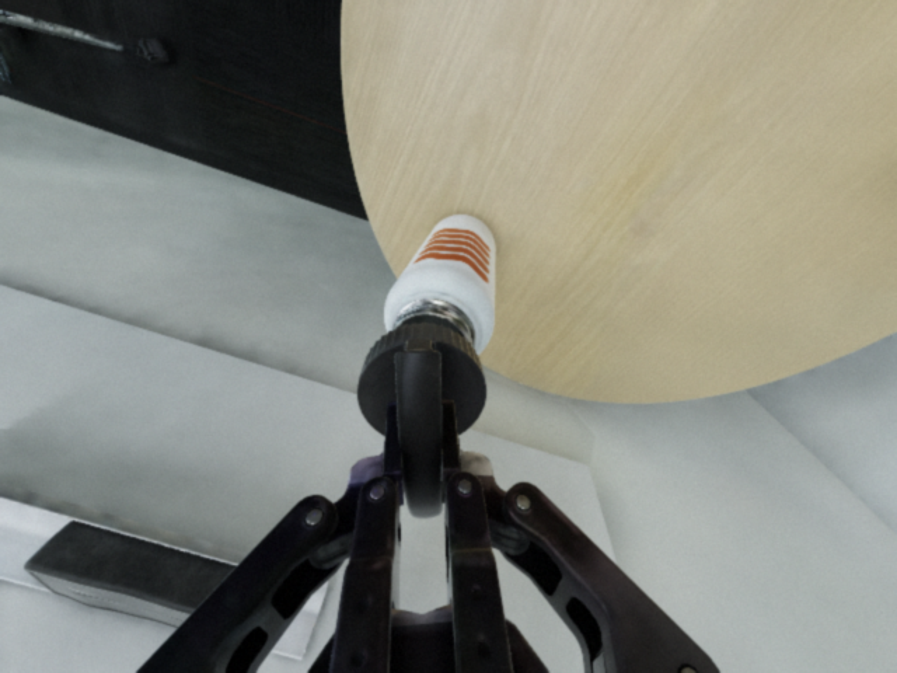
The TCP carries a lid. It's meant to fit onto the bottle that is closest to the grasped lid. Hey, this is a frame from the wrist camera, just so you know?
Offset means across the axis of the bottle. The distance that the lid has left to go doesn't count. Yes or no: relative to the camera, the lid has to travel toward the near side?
No

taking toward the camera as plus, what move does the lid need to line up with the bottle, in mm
-9.5 mm

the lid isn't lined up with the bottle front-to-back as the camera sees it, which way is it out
forward, toward the camera

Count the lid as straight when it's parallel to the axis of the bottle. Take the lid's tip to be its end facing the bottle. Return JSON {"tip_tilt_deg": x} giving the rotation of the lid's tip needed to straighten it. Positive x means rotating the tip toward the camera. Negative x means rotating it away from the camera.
{"tip_tilt_deg": 10.3}

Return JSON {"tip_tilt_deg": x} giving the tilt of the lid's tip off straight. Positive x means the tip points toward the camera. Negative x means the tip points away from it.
{"tip_tilt_deg": -10.3}

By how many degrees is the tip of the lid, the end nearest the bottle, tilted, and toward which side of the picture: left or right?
9.2° to the left

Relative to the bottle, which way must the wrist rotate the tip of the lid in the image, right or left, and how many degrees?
Right, 9.2 degrees
